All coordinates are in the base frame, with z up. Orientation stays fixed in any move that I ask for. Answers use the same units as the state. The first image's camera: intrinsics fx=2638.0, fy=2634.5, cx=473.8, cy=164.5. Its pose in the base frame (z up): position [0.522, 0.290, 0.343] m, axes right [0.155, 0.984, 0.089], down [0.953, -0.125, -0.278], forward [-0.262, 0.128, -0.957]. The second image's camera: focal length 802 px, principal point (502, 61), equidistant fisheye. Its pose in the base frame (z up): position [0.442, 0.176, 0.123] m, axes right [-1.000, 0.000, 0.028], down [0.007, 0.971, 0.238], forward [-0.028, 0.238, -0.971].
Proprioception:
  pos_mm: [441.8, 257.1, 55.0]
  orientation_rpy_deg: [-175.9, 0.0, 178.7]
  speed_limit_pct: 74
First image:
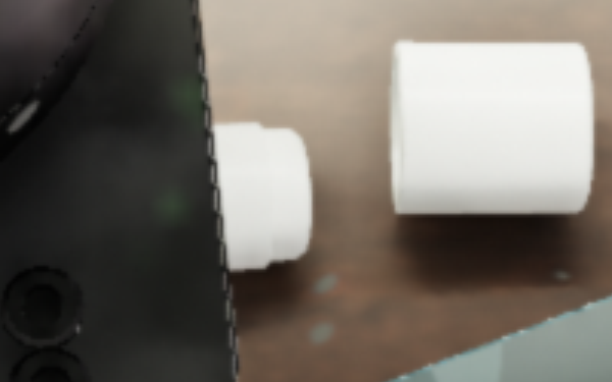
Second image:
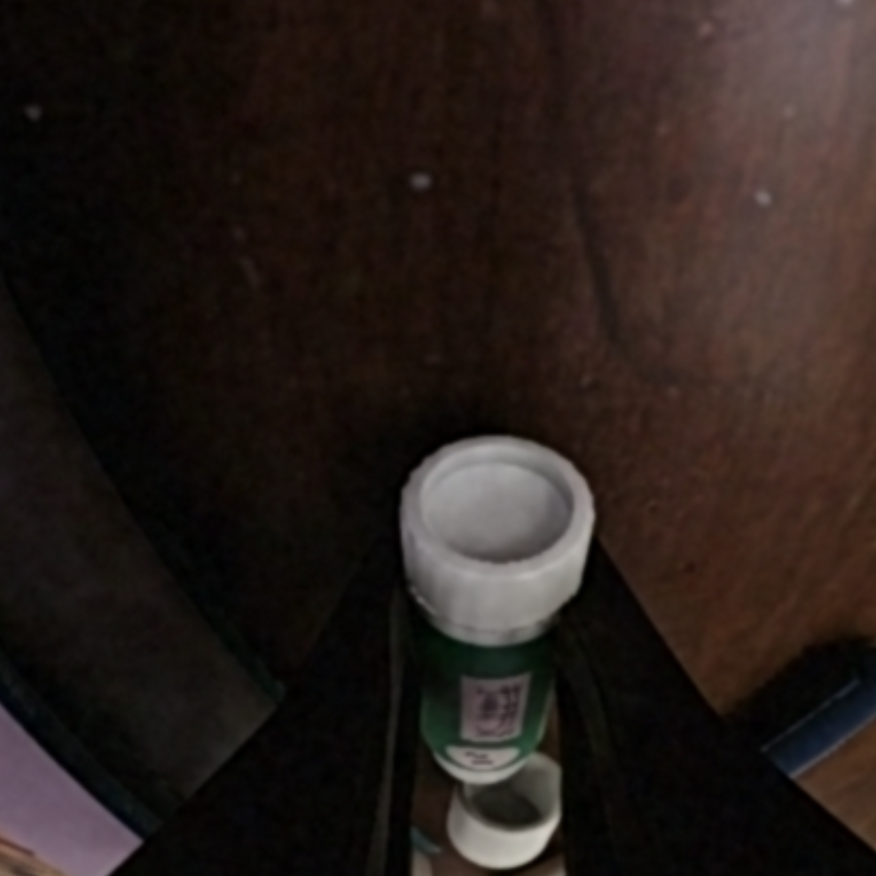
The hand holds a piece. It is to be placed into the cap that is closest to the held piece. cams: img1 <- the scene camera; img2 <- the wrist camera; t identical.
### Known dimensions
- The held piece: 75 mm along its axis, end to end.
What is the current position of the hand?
[441.8, 257.1, 55.0]
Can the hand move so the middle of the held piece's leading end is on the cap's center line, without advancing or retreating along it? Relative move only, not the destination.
[-6.7, 0.8, 3.2]
